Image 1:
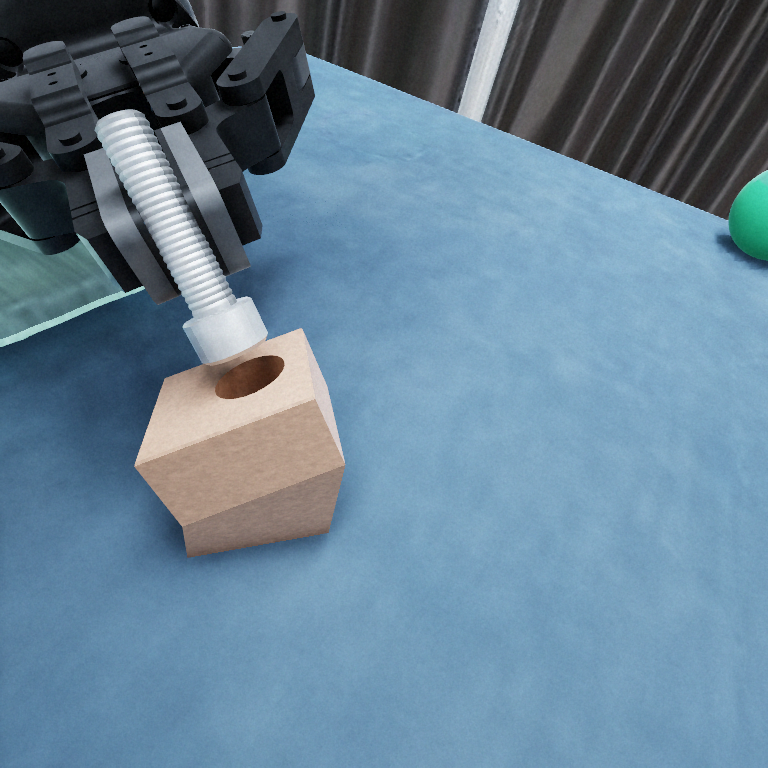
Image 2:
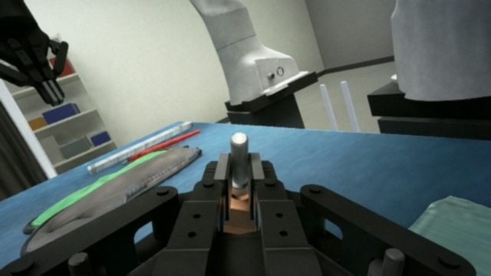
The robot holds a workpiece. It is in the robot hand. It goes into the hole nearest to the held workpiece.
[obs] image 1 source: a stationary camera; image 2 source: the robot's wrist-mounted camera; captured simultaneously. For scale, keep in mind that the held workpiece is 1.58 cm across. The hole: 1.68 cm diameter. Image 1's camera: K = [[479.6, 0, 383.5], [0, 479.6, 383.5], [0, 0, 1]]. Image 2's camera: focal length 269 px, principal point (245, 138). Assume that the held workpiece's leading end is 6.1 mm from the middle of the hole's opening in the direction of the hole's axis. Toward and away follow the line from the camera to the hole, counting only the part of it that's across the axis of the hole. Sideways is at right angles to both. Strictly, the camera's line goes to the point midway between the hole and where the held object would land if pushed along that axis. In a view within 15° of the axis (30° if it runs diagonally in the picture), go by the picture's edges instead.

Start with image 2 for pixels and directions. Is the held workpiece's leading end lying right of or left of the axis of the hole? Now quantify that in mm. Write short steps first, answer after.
Leading end at (240, 186), hole at (240, 190)
Gap along the axis ≈ 6.1 mm
Pushed straight in, it lands at (240, 192)
Its miss has a component of 0.1 px left
Scale that way ≈ 1.46 px/mm
Offset = 0.1 / 1.46 = 0.1 mm
So: Left, 0.1 mm
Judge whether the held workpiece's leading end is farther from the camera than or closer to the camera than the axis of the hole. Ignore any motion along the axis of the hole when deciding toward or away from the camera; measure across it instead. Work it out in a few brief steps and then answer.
Image 2: leading end at (240, 186), hole at (240, 190)
Image 1: leading end at (237, 350), hole at (249, 376)
Let g be the gap along the axis, d the offset away from image 2's camera, and s the offset to the right in image 2
s ≈ -0.1 mm
In image 2 it looks 2.6 mm out along the axis: 0.66 g + 0.75 d = 2.6
In image 1 it looks 6.3 mm out along the axis: 0.9 g - 0.43 d + 0.02 s = 6.3
Solving: g = 6.1 mm, d = -1.9 mm
So: Closer
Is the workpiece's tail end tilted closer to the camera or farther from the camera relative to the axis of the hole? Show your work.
If it were straight, the workpiece would be seen about 42° from end-on
It's seen about 31° from end-on
Its tail end leans 42 - 31 = 11° closer to the camera, so its leading end points farther from the camera
So: Closer
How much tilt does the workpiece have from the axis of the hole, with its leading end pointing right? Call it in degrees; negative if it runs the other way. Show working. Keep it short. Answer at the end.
Leading end at (240, 186)
30 mm back along its center line: (239, 159)
If it were straight, that would be at (240, 152)
The difference has a component of 0.3 px left
At about 1.69 px/mm, that's 0.3 / 1.69 = 0.2 mm
Its tail end leans asin(0.2 / 30) = 0° that way
So: 0
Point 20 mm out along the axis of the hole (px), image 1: (208, 298)
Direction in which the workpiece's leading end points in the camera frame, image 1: [0.35, 0.87, 0.36]
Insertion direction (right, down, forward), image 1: [0.28, 0.80, 0.54]
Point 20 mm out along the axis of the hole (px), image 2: (240, 169)
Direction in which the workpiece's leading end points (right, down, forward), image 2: [0.00, 0.65, 0.76]
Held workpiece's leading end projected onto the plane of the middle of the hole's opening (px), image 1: (248, 372)
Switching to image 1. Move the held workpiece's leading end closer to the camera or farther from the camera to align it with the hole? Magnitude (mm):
Closer, 1.9 mm
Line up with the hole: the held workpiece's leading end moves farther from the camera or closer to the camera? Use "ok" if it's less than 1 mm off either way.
Closer
